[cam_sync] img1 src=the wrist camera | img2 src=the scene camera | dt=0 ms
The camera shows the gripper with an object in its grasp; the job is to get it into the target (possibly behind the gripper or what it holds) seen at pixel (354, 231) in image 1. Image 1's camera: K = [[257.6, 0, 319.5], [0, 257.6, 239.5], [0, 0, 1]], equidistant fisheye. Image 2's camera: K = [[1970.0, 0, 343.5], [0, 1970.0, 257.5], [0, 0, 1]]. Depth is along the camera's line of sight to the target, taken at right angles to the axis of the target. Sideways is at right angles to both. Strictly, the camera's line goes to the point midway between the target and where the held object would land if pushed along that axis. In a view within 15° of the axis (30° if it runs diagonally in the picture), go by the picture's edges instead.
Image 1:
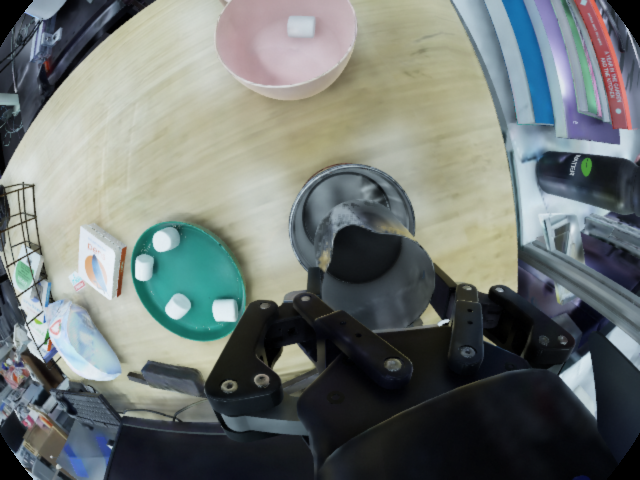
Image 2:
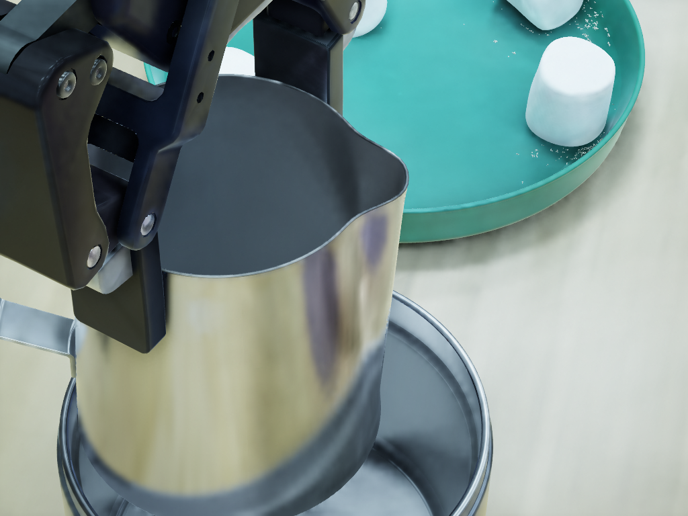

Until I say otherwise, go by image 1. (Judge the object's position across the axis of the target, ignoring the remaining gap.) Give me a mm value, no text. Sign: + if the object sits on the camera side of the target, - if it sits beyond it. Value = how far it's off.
-12.2
